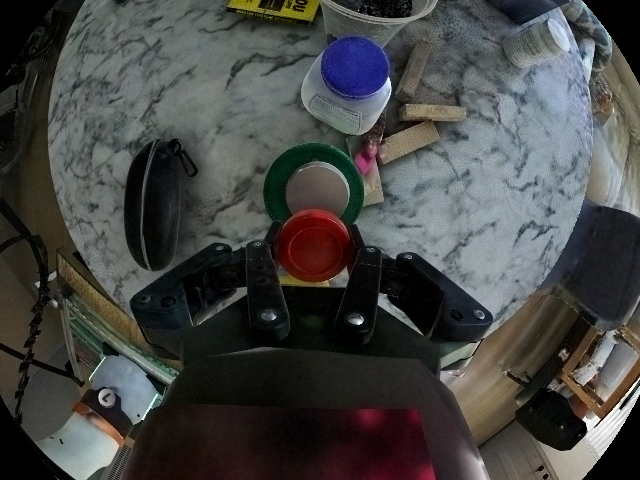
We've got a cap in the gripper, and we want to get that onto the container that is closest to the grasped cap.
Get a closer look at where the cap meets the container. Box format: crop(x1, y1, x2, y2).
crop(180, 70, 410, 300)
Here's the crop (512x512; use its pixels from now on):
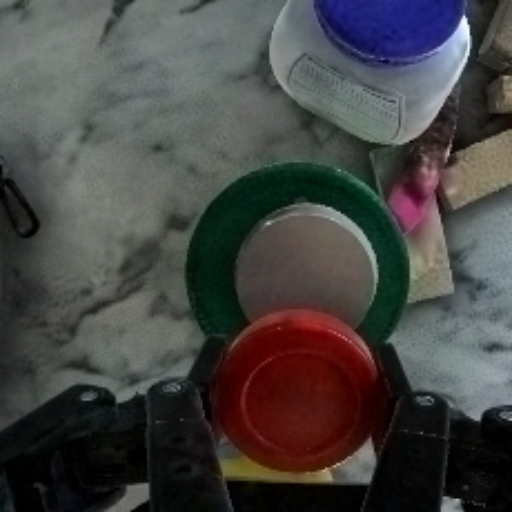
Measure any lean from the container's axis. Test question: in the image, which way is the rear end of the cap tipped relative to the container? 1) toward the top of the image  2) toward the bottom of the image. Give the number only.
2
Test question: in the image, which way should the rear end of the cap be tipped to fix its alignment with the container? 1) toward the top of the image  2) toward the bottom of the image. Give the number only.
1
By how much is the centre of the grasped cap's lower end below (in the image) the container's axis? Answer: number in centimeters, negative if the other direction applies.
2.7
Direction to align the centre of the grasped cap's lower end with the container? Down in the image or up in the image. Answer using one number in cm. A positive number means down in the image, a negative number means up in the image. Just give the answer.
-2.7
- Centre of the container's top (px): x=305, y=283
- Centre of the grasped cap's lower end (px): x=298, y=383
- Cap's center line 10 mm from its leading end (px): x=297, y=398
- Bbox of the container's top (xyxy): [235, 214, 374, 350]
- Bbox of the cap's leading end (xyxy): [221, 309, 376, 450]
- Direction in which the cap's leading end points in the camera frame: [0.00, -0.39, 0.92]
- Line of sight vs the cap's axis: 23°
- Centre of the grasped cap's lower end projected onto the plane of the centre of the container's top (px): x=299, y=374
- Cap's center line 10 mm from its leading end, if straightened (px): x=297, y=396
